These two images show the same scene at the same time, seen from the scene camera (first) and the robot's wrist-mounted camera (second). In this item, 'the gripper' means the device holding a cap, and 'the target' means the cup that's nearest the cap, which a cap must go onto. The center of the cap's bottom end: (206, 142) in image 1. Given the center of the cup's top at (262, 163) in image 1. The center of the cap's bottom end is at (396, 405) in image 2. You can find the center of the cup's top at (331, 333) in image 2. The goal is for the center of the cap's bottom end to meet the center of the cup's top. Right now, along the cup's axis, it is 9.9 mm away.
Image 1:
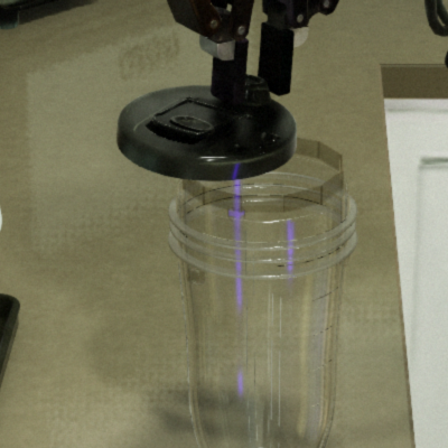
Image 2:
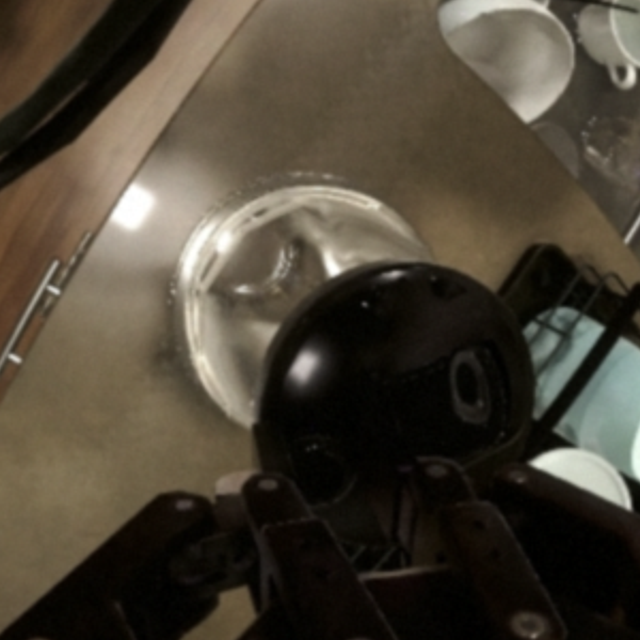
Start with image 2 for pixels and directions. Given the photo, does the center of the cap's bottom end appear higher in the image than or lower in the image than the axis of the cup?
Lower
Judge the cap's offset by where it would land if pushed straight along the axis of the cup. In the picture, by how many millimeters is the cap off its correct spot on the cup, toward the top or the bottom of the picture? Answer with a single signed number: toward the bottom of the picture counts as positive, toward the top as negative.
+22 mm
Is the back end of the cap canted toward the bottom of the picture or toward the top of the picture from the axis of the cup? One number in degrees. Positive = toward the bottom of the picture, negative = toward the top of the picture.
-4.1
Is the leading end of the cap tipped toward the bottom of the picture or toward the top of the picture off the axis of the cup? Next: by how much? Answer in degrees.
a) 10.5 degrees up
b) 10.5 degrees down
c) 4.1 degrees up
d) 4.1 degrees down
d
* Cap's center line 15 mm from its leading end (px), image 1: (207, 116)
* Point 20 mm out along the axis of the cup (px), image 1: (262, 128)
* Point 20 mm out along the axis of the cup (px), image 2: (349, 351)
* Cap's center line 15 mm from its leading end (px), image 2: (413, 420)
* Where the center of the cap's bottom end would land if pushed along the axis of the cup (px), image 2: (386, 394)
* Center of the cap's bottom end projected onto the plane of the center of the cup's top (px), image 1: (206, 158)
